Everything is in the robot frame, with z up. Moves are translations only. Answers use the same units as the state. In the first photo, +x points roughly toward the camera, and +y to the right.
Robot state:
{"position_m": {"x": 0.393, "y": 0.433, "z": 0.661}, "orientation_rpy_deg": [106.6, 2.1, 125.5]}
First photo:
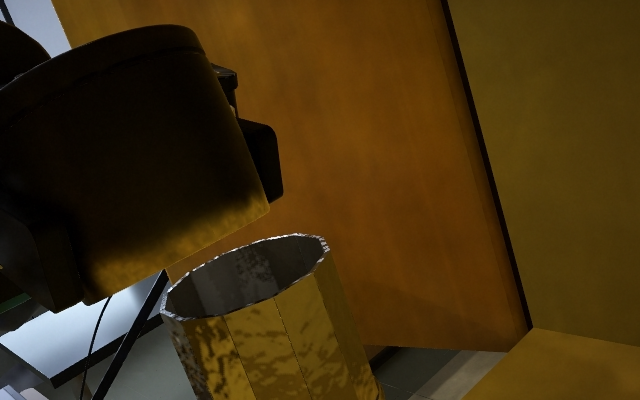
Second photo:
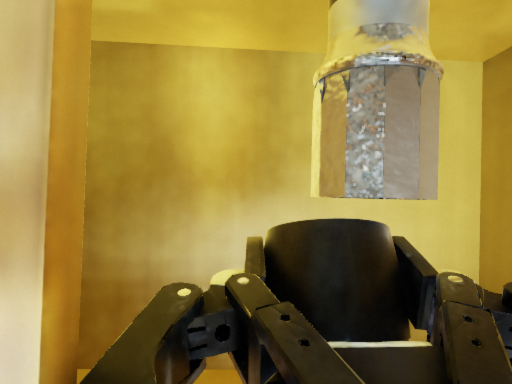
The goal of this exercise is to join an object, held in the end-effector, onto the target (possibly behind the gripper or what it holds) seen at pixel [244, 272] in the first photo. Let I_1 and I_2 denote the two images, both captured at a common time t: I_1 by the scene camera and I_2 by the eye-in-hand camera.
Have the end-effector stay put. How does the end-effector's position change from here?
{"x": 0.000, "y": 0.000, "z": 0.000}
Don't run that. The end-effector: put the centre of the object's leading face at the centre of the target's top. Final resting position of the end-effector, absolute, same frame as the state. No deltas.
{"x": 0.379, "y": 0.445, "z": 0.647}
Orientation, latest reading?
[106.6, 2.1, 125.5]
